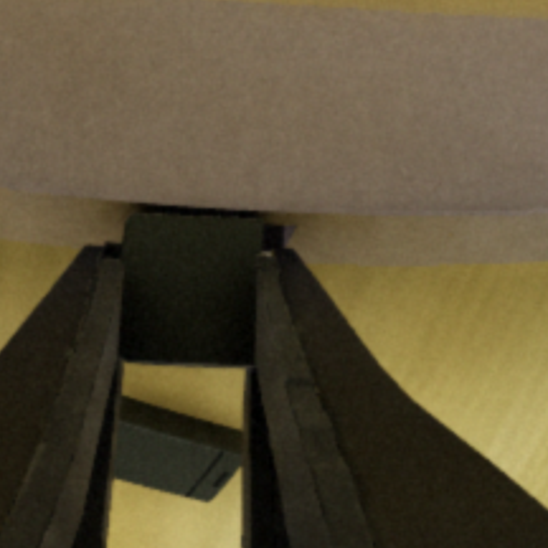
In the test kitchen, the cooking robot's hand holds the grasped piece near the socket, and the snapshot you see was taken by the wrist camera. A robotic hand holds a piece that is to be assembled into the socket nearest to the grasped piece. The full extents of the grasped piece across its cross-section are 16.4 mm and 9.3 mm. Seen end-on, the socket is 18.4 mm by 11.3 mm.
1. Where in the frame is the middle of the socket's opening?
(219, 236)

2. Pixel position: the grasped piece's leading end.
(193, 223)

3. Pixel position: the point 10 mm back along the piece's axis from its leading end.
(188, 303)

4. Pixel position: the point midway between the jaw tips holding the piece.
(188, 285)

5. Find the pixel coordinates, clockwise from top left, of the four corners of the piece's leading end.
(125, 210), (262, 217), (255, 234), (129, 228)

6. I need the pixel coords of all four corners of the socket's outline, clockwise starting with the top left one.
(148, 216), (296, 225), (283, 252), (148, 244)

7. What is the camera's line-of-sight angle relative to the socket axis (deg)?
71

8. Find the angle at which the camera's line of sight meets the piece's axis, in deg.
76

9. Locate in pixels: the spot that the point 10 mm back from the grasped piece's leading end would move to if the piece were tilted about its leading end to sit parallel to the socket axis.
(187, 301)

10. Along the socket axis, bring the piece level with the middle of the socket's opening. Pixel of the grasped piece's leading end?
(193, 218)

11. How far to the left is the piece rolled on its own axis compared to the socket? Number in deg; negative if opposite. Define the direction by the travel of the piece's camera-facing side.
1

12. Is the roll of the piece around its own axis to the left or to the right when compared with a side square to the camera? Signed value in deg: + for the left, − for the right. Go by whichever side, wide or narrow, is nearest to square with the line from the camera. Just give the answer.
-1

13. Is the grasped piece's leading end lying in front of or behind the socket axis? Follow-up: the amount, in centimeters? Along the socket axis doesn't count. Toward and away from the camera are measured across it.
0.6 cm in front

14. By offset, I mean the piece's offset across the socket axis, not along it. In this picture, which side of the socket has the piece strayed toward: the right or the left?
It has strayed toward the left.

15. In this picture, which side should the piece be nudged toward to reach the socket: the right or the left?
It should be nudged toward the right.

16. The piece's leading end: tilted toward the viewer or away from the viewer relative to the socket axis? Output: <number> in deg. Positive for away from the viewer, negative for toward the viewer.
-6

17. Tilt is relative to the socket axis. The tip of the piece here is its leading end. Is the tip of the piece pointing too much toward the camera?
Yes

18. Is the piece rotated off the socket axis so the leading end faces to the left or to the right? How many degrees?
1° left
